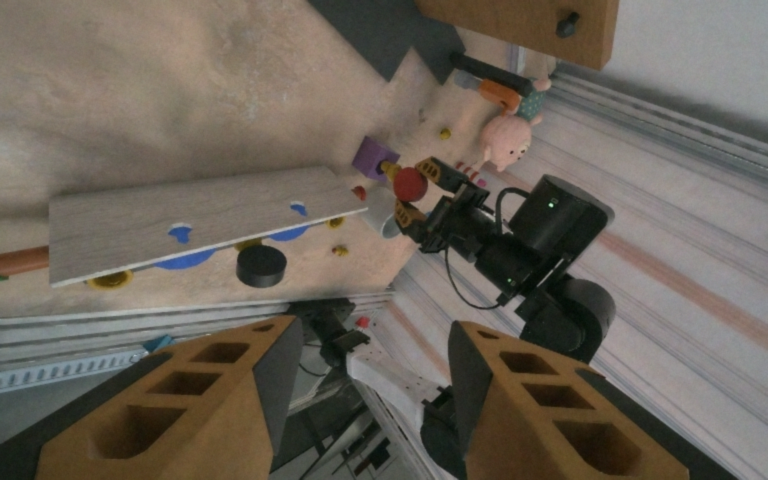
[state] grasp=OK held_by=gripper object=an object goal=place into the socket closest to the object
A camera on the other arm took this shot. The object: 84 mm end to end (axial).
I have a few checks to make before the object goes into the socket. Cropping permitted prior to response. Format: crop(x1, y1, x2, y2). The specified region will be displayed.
crop(350, 130, 450, 230)
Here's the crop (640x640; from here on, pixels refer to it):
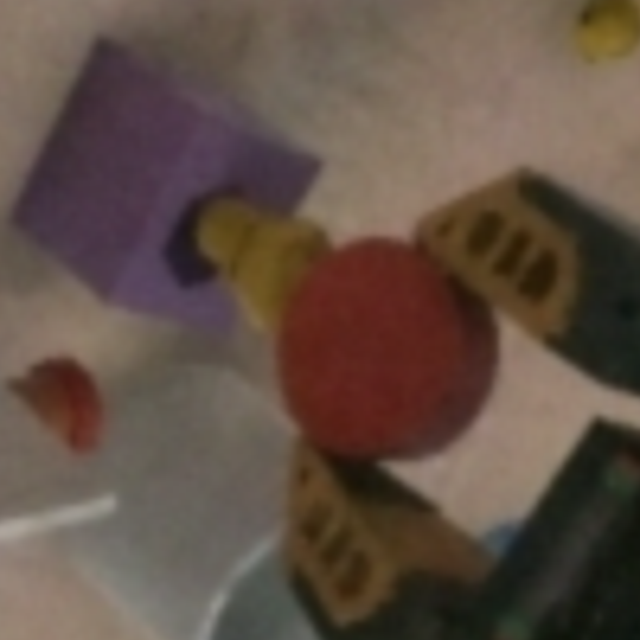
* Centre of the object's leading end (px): (217, 223)
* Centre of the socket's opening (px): (210, 236)
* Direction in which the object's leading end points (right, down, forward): [-0.64, -0.61, 0.47]
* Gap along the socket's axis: 2.0 mm
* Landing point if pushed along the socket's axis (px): (212, 218)
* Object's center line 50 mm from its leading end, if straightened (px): (351, 329)
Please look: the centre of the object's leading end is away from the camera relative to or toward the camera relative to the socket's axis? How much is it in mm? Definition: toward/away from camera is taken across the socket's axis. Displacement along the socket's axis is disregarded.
Can't tell exactly from this view: probably between 12.0 mm toward and 2.0 mm toward. A closer look or another angle would help.
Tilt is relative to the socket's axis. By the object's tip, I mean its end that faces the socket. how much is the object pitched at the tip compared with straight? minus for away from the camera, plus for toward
+3°
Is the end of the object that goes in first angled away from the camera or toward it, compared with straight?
toward
